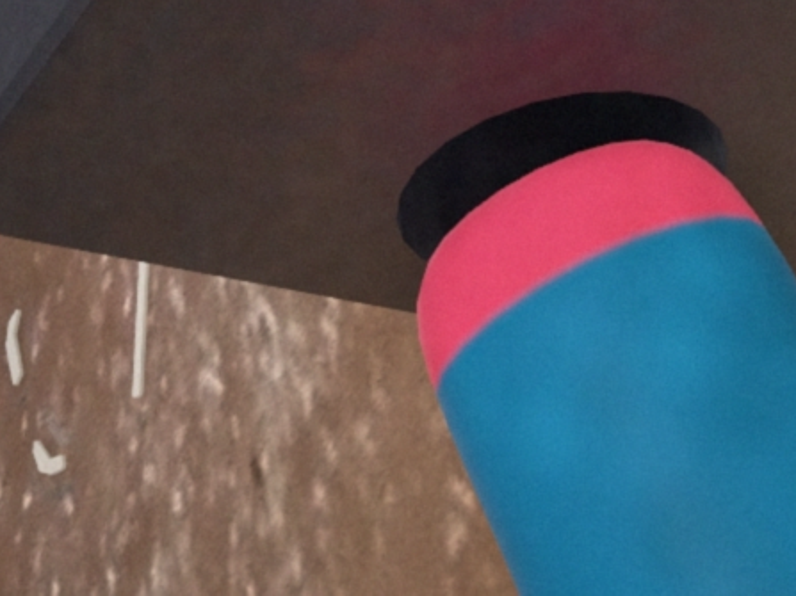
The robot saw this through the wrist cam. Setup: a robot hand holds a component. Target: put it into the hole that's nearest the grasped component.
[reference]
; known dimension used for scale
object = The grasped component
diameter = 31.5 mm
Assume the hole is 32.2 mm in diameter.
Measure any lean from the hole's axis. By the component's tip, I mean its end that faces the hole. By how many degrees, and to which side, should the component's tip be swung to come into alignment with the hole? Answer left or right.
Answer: 12.4 degrees, right
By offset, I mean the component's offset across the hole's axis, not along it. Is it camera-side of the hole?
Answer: Yes.
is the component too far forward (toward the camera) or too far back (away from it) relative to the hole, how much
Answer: too far forward, 3 mm
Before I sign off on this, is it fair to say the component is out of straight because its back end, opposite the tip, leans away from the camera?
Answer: Yes
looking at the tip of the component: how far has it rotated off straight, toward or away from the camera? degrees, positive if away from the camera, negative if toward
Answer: -5.4°
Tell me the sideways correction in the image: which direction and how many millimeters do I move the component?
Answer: Right, 1 mm
